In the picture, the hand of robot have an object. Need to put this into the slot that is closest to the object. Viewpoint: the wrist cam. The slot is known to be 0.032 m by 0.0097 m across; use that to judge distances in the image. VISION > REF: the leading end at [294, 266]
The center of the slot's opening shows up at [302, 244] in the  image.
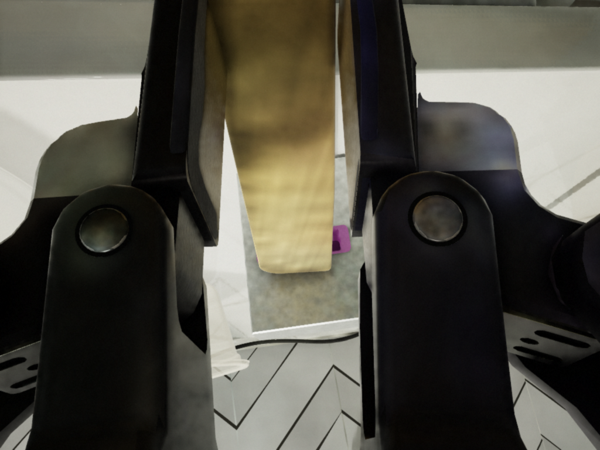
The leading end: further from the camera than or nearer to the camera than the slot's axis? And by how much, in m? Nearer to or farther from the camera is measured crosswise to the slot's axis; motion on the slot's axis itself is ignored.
0.008 m nearer
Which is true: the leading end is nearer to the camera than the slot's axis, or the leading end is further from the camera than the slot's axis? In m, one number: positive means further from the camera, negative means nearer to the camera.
-0.008
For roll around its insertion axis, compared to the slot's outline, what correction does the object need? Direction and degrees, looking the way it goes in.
Counterclockwise 5°
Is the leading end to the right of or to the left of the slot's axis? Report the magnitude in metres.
0.006 m left
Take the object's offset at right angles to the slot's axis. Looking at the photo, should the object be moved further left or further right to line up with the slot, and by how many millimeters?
Further right, 6 mm
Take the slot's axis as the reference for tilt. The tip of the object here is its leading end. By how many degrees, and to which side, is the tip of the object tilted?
5° to the left
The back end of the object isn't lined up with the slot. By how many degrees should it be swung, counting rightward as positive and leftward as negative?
-5°
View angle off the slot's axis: 17°
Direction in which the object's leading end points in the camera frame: [0.00, 0.33, 0.94]
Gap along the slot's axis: 0.001 m
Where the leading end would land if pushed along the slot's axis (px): [294, 266]
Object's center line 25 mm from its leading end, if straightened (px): [288, 249]
